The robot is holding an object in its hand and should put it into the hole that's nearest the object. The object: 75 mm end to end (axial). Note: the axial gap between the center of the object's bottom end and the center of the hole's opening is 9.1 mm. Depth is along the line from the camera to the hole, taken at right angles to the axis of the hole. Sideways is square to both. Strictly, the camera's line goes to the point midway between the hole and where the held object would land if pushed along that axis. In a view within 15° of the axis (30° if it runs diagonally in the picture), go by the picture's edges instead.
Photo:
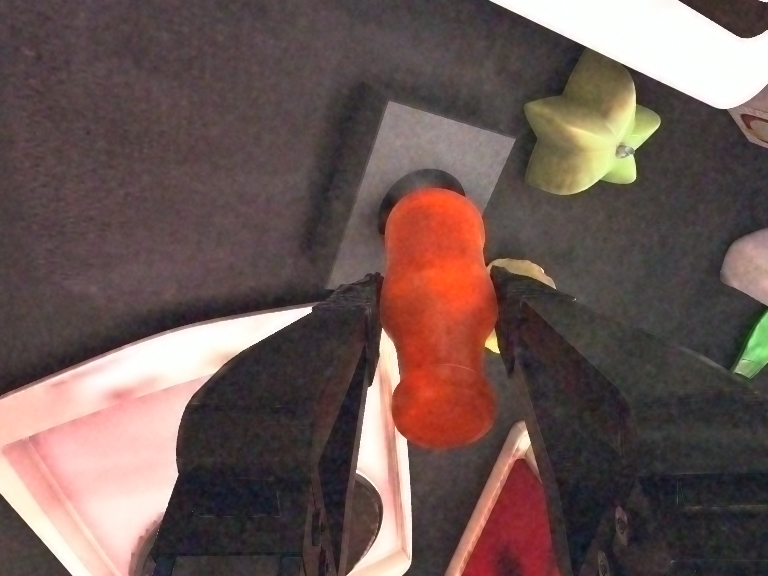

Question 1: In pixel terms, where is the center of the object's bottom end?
[434, 228]
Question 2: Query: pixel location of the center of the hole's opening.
[423, 214]
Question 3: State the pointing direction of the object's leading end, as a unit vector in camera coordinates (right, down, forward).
[0.04, -0.61, 0.79]
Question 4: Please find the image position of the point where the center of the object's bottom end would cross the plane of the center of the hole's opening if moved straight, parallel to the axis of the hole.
[422, 216]
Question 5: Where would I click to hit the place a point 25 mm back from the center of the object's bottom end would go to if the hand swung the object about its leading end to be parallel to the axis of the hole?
[473, 267]
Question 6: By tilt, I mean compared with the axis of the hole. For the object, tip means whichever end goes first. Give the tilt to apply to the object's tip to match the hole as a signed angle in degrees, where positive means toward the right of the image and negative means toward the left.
-20°
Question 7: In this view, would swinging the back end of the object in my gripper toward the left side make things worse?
Yes
